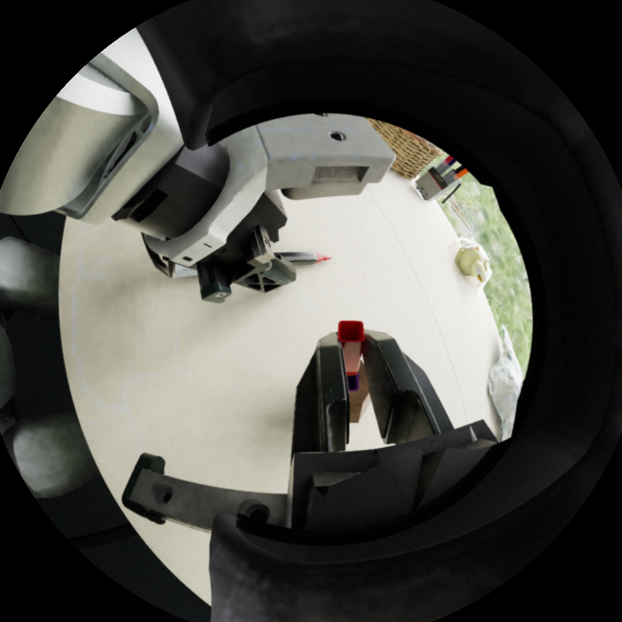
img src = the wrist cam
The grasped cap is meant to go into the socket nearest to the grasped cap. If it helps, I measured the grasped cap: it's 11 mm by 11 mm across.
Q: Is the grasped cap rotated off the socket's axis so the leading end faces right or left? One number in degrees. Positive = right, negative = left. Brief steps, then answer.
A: Leading end at (347, 367)
30 mm back along its center line: (350, 337)
If it were straight, that would be at (348, 331)
The difference has a component of 1.7 px right
At about 2.31 px/mm, that's 1.7 / 2.31 = 0.7 mm
Its rear end leans asin(0.7 / 30) = 1° that way, so its leading end points left
So: -1

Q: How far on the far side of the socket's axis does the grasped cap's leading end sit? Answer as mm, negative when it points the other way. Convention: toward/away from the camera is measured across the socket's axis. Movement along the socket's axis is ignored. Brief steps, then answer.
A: Leading end at (347, 367), socket at (347, 380)
Gap along the axis ≈ 18.0 mm
Pushed straight in, it lands at (347, 383)
Its miss has a component of 2.6 px towards the camera
Scale that way ≈ 1.45 px/mm
Offset = 2.6 / 1.45 = 1.8 mm
So: -1.8

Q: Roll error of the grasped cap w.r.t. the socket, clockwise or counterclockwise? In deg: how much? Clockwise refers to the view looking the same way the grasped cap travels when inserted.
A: 1 deg clockwise

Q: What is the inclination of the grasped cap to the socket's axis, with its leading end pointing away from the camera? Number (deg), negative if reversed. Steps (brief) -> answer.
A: Leading end at (347, 367)
30 mm back along its center line: (350, 337)
If it were straight, that would be at (348, 331)
The difference has a component of 5.3 px towards the camera
At about 1.79 px/mm, that's 5.3 / 1.79 = 3.0 mm
Its rear end leans asin(3.0 / 30) = 6° that way, so its leading end points away from the camera
So: 6

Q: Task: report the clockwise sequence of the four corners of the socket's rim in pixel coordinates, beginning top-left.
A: (337, 371), (357, 371), (357, 389), (336, 389)

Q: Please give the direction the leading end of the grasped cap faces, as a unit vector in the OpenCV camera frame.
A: [0.10, 0.64, 0.76]

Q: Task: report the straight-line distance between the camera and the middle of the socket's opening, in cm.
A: 14.2 cm

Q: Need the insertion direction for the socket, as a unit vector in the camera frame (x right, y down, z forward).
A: [0.11, 0.71, 0.69]
